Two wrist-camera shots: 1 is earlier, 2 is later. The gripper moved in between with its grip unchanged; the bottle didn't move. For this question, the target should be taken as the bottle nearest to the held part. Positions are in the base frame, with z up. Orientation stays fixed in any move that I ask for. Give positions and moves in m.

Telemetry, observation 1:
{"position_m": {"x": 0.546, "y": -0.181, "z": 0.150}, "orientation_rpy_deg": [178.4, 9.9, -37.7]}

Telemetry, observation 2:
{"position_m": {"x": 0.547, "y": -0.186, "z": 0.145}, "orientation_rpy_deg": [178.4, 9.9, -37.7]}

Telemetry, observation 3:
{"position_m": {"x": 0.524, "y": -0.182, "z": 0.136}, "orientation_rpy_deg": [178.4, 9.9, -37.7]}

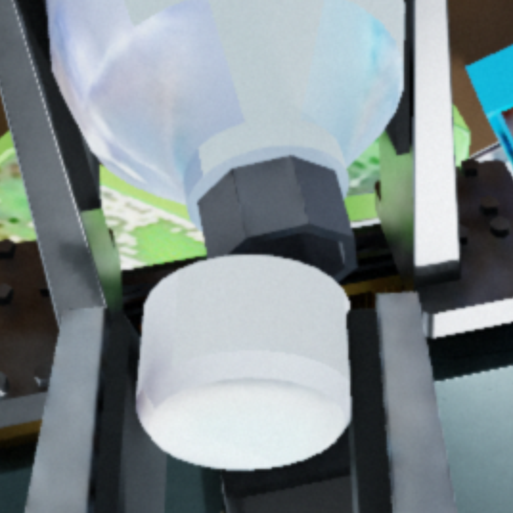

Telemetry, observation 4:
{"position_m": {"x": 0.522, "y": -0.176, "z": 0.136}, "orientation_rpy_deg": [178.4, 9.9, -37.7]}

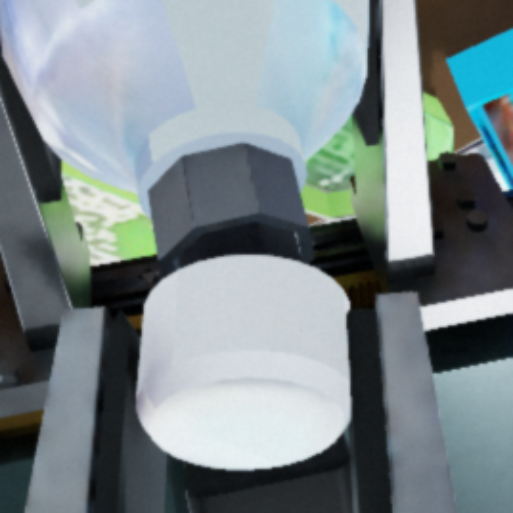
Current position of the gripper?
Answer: {"x": 0.522, "y": -0.176, "z": 0.136}

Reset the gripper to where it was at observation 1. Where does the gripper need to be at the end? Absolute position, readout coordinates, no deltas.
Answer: {"x": 0.546, "y": -0.181, "z": 0.150}

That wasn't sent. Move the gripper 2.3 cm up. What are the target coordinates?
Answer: {"x": 0.522, "y": -0.176, "z": 0.159}

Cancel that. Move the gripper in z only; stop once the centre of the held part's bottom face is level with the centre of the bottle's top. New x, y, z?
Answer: {"x": 0.522, "y": -0.176, "z": 0.131}
